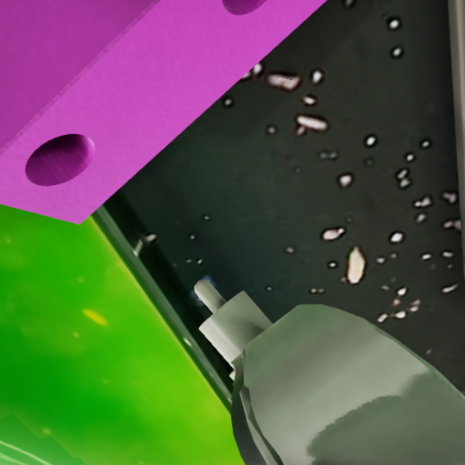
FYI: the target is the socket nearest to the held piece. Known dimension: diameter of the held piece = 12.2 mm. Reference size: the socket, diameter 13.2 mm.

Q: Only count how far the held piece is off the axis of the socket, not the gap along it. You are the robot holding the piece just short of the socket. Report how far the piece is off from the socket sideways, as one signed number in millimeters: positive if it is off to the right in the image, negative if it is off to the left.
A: +7 mm
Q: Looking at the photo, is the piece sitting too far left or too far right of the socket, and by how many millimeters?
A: Too far right, 7 mm
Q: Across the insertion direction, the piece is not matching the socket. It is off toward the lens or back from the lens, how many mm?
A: Toward the lens, 5 mm.
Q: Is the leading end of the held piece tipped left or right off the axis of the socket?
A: Left
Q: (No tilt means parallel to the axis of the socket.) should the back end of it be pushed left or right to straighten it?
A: left
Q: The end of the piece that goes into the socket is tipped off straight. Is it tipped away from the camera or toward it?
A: toward
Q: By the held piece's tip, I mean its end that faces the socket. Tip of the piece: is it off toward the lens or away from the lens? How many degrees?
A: Toward the lens, 8°
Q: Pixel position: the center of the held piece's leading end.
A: [197, 281]
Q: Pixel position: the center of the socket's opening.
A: [61, 160]
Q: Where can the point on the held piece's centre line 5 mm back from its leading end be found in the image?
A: [217, 304]
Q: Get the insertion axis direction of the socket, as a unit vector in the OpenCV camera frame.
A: [-0.60, -0.79, 0.11]
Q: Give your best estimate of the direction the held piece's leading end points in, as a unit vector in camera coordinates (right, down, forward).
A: [-0.65, -0.76, -0.04]
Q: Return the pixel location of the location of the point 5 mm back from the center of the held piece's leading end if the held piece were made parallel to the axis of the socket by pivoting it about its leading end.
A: [215, 305]
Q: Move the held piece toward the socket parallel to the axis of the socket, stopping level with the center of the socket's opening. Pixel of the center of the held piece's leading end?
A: [81, 126]
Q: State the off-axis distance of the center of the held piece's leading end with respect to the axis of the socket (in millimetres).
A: 8 mm
